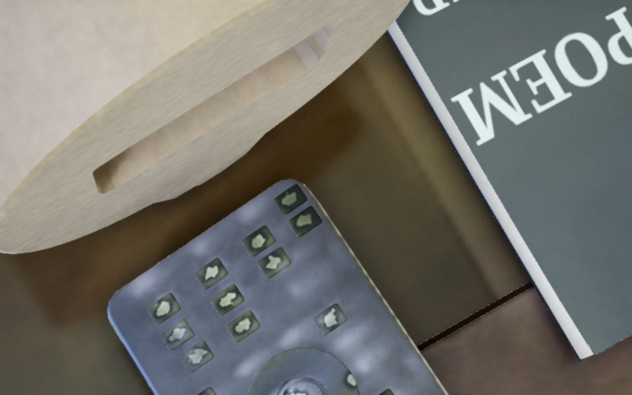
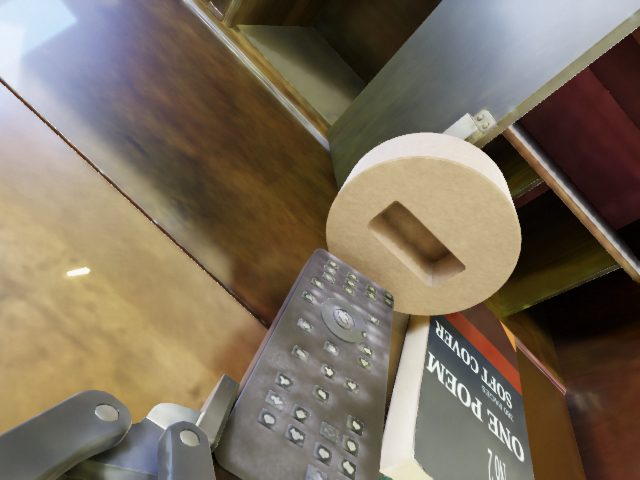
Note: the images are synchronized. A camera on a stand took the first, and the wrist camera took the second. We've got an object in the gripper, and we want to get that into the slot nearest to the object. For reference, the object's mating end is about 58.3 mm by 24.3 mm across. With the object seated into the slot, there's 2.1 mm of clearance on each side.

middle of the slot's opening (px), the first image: (213, 112)
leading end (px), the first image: (205, 243)
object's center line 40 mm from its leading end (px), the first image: (291, 376)
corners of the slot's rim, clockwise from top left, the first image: (91, 170), (332, 21), (323, 59), (100, 198)
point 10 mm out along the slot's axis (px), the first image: (237, 148)
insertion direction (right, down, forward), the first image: [-0.55, -0.82, 0.14]
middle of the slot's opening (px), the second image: (415, 246)
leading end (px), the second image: (347, 281)
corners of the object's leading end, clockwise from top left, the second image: (321, 246), (392, 293), (372, 314), (304, 270)
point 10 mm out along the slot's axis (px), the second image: (413, 255)
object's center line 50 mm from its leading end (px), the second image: (331, 334)
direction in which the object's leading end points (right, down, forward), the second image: [0.23, -0.44, 0.87]
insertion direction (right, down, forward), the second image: [0.30, -0.53, 0.80]
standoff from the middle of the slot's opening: 18.1 mm
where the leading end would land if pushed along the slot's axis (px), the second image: (353, 265)
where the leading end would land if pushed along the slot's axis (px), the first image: (166, 184)

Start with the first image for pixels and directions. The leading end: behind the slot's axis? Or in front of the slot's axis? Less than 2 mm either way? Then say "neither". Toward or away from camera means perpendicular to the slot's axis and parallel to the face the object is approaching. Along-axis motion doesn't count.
behind

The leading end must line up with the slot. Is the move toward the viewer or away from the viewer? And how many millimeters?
toward, 39.7 mm

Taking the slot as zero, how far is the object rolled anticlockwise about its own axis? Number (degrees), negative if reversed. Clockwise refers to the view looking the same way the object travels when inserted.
11

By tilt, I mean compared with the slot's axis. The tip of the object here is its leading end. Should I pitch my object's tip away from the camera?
No.

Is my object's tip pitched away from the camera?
Yes.

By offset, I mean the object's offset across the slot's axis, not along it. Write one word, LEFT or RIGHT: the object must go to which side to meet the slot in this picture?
RIGHT

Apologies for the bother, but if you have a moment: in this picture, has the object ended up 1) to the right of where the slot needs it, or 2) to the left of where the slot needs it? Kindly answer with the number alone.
2

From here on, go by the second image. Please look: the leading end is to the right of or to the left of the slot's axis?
left

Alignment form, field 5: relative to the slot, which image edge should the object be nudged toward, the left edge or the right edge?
Right edge
